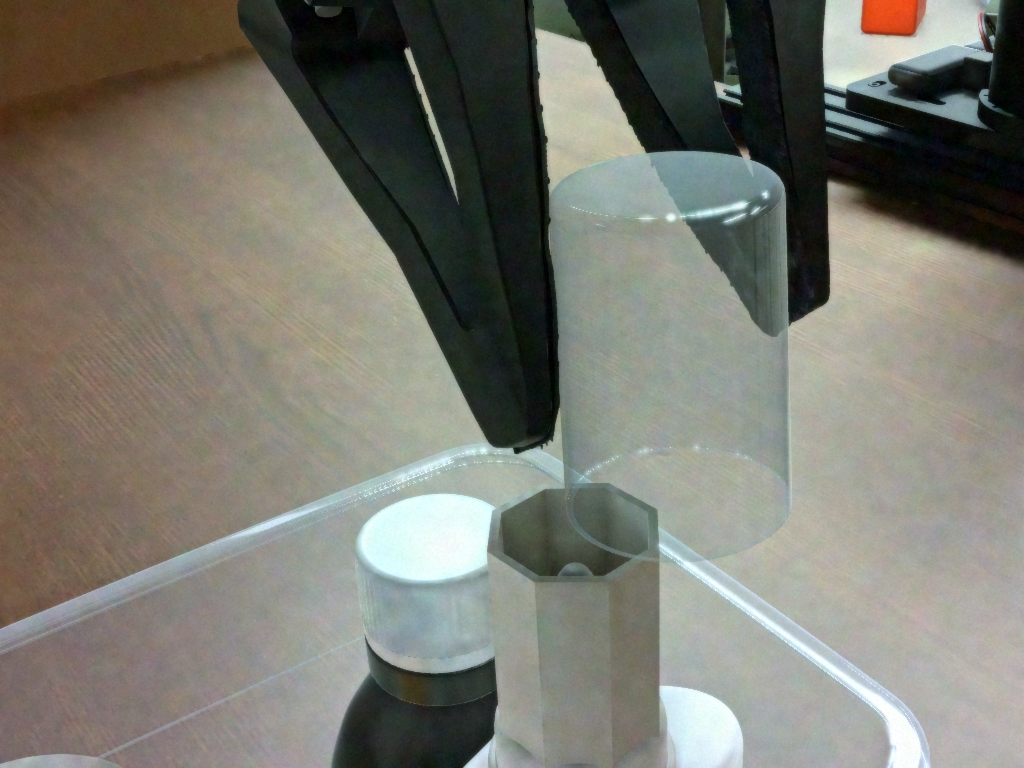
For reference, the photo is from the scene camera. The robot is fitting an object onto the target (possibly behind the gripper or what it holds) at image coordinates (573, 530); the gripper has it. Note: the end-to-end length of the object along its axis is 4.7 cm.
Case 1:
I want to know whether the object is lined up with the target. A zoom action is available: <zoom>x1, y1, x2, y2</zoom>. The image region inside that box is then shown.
<zoom>330, 50, 920, 640</zoom>
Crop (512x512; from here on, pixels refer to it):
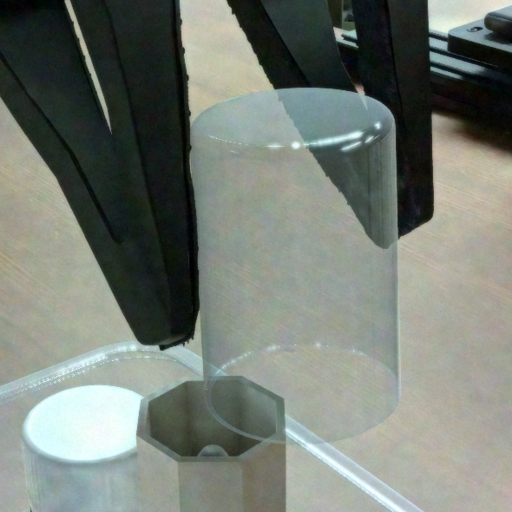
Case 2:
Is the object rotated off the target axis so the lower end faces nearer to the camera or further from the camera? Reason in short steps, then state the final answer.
If it were straight, the object would be seen about 56° from end-on
It's seen about 59° from end-on
Its top leans 59 - 56 = 3° further from the camera, so its lower end points nearer to the camera
So: nearer
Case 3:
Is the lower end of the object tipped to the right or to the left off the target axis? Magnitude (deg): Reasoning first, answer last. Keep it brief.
Lower end at (301, 391)
30 mm back along its center line: (295, 221)
If it were straight, that would be at (303, 225)
The difference has a component of 7.8 px to the left
At about 6.67 px/mm, that's 7.8 / 6.67 = 1.2 mm
Its top leans asin(1.2 / 30) = 2° that way, so its lower end points to the right
So: right, 2°
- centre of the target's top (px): (211, 416)
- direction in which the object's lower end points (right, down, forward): [0.09, 0.90, 0.44]
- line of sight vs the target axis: 54°
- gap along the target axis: 4.6 mm
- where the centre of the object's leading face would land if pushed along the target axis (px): (301, 414)
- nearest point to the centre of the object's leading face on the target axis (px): (210, 393)
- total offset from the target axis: 14.8 mm
